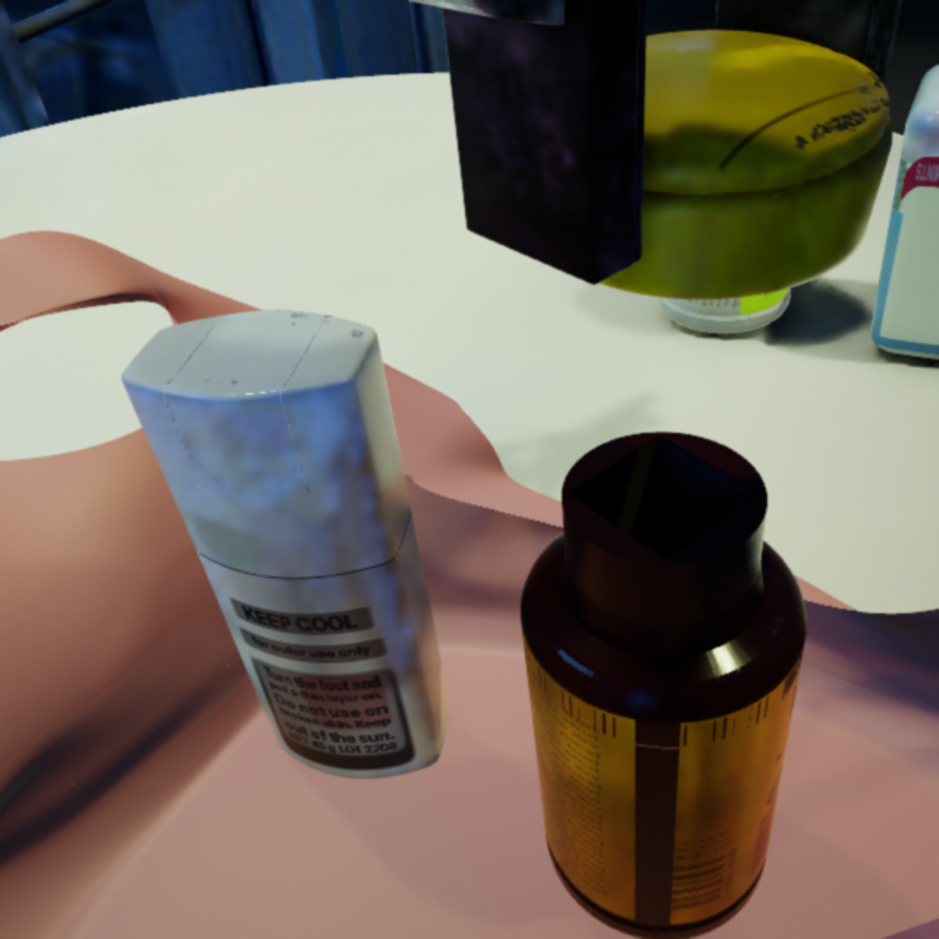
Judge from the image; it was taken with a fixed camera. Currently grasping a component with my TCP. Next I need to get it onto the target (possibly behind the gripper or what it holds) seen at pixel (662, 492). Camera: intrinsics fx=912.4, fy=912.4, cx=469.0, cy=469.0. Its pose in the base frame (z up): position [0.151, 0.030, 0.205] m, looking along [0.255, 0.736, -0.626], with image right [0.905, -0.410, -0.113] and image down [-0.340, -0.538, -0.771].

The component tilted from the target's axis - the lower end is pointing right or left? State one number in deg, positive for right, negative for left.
-2

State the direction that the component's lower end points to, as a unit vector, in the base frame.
[0.00, 0.07, -1.00]

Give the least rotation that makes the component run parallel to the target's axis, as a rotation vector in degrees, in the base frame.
[-4, 0, 0]

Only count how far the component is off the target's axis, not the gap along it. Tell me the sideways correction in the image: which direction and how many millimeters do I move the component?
Left, 2.8 mm

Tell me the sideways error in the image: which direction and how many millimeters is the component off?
Right, 2.8 mm

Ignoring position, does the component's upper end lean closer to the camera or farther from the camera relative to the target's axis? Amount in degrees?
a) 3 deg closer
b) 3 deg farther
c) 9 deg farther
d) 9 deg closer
a

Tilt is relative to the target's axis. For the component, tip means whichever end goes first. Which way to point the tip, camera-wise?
Toward the camera.

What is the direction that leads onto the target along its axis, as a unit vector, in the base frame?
[0.00, 0.00, -1.00]

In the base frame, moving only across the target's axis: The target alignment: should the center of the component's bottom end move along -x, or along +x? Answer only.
-x

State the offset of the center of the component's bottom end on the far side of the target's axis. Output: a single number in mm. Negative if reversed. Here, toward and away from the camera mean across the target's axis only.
-1.8

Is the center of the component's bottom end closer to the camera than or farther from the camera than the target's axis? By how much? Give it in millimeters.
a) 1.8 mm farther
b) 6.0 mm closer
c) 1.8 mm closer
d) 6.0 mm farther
c
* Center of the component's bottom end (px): (692, 209)
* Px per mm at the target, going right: 6.5
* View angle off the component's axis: 63 deg
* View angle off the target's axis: 49 deg
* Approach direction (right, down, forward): [0.11, 0.77, 0.63]
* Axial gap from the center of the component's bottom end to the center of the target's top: 47.6 mm
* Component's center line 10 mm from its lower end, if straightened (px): (696, 127)
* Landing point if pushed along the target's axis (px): (680, 500)
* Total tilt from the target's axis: 4 deg
